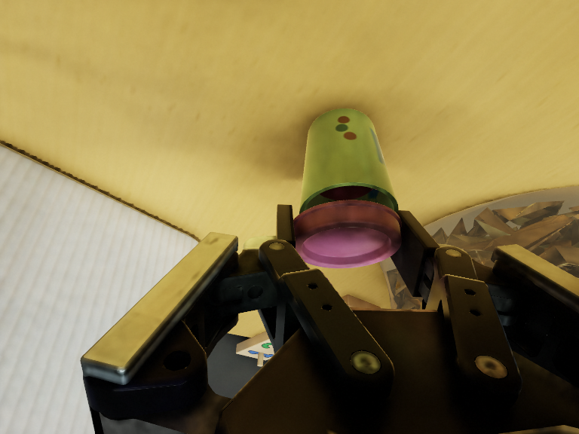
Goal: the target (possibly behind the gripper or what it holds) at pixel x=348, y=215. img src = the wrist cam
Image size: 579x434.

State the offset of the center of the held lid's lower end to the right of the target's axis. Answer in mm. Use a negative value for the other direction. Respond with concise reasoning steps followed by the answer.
Leading end at (344, 229), target at (348, 215)
Gap along the axis ≈ 7.6 mm
Pushed straight on, it lands at (343, 215)
Its miss has a component of 5.0 px to the left
Scale that way ≈ 2.21 px/mm
Offset = 5.0 / 2.21 = 2.3 mm
So: -2.3
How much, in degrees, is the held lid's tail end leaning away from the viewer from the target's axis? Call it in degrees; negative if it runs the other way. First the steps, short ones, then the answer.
If it were straight, the held lid would be seen about 55° from end-on
It's seen about 62° from end-on
Its tail end leans 62 - 55 = 7° away from the viewer, so its leading end points toward the viewer
So: 7
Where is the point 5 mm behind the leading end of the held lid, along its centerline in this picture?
(345, 239)
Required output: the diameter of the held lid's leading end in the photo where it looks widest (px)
112 px
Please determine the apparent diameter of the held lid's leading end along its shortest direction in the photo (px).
52 px
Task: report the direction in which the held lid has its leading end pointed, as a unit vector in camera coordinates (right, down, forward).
[0.00, -0.87, 0.50]
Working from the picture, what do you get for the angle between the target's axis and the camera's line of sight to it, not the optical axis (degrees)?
53°
